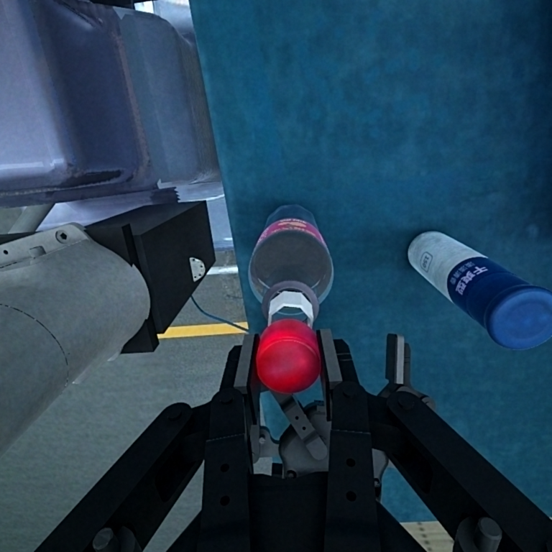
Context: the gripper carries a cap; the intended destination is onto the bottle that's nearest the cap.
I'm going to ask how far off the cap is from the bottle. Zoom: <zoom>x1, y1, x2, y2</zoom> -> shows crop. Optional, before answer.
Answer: <zoom>240, 290, 350, 400</zoom>
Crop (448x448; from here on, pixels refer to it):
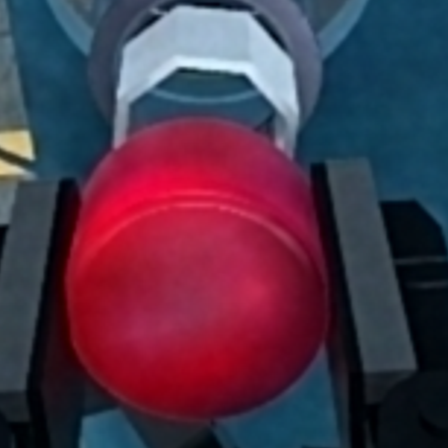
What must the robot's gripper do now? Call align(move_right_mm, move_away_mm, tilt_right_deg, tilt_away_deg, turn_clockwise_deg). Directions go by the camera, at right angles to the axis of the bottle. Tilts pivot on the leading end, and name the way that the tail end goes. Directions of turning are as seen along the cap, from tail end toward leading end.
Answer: align(0.5, -8.9, 1, 5, 0)
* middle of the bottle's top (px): [204, 140]
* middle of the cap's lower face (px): [198, 230]
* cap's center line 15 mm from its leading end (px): [196, 292]
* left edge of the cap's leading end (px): [78, 227]
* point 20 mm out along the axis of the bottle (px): [203, 226]
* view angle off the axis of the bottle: 29°
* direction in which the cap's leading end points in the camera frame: [0.05, -0.26, 0.96]
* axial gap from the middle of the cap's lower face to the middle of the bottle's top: 7 mm
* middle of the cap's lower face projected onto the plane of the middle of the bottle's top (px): [199, 201]
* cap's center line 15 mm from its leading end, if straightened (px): [197, 302]
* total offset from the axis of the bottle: 9 mm
